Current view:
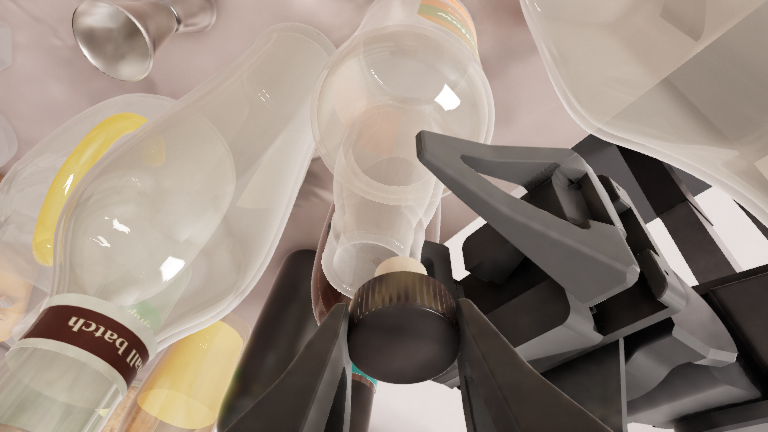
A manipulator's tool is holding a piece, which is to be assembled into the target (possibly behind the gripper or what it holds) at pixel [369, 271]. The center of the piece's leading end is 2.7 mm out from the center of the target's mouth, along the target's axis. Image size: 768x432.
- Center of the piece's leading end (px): [400, 275]
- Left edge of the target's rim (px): [331, 264]
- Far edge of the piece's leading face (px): [397, 294]
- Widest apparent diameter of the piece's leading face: 52 px
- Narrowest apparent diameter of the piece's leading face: 41 px
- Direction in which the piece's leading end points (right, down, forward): [0.01, -0.52, 0.85]
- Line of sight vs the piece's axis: 39°
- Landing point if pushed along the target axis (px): [401, 268]
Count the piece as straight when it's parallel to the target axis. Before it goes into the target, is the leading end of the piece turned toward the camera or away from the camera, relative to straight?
away
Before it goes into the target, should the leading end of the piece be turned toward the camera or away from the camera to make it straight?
toward
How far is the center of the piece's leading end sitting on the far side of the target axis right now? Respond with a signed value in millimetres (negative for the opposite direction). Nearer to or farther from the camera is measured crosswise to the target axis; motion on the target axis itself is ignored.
-3.5
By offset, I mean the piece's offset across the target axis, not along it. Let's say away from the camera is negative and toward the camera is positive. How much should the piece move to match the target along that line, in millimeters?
-3.5 mm
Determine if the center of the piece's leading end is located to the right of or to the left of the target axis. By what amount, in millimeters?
Right, 9.4 mm
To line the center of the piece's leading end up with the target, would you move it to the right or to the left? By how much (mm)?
Left, 9.4 mm
